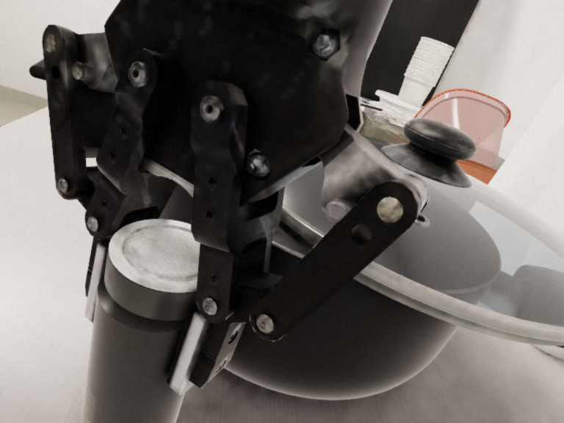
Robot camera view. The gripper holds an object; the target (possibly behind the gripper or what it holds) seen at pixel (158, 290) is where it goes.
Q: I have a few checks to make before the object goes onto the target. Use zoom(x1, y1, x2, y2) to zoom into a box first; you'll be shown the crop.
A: zoom(50, 150, 310, 410)
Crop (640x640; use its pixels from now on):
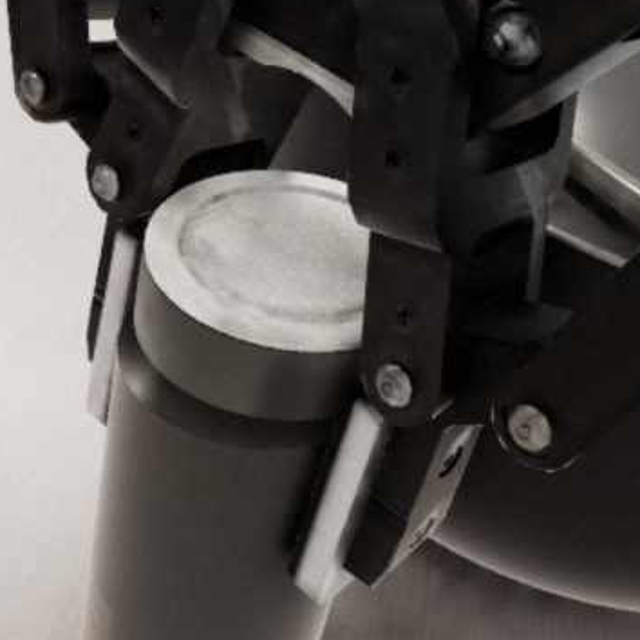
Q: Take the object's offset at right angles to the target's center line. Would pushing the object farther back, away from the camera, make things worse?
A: Yes
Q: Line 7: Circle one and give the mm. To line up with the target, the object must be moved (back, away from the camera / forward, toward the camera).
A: Forward, toward the camera, 0.9 mm
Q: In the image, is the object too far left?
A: No
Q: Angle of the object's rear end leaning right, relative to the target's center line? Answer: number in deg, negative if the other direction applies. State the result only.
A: -0.1
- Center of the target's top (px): (267, 345)
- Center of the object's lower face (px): (286, 317)
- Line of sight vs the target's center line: 48.1°
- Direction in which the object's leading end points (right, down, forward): [-0.32, 0.84, 0.43]
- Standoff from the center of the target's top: 5.2 mm
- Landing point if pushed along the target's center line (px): (280, 343)
